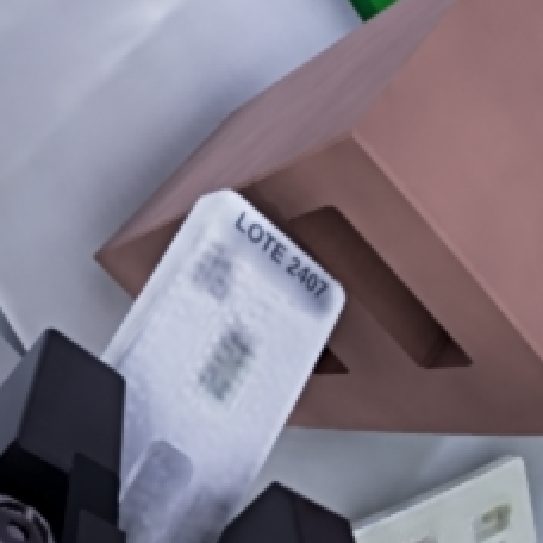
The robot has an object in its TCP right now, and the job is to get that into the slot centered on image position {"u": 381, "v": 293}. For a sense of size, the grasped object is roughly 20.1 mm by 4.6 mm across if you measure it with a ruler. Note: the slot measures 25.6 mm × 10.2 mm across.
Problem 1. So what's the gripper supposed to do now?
Tilt the object's tail end 10° left, pivoting on its leading end. Turn it 7° counterclockwise, as seen from its tail end. Shift the object 12.5 mm right. Then slide it straight in.
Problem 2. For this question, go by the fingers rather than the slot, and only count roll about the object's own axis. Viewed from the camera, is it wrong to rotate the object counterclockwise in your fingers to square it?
No
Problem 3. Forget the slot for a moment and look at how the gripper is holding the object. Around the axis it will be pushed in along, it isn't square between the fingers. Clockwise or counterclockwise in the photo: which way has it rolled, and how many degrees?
clockwise, 5 degrees
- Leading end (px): (279, 241)
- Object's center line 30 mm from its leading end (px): (144, 482)
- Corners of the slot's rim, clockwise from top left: (284, 220), (332, 203), (476, 365), (421, 369)
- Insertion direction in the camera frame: [0.63, -0.64, 0.44]
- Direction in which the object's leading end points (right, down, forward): [0.48, -0.74, 0.46]
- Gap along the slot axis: 3.5 mm
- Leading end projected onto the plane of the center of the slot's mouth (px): (297, 220)
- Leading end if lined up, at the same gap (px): (365, 316)
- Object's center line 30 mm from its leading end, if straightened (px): (99, 450)
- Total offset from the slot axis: 12.6 mm
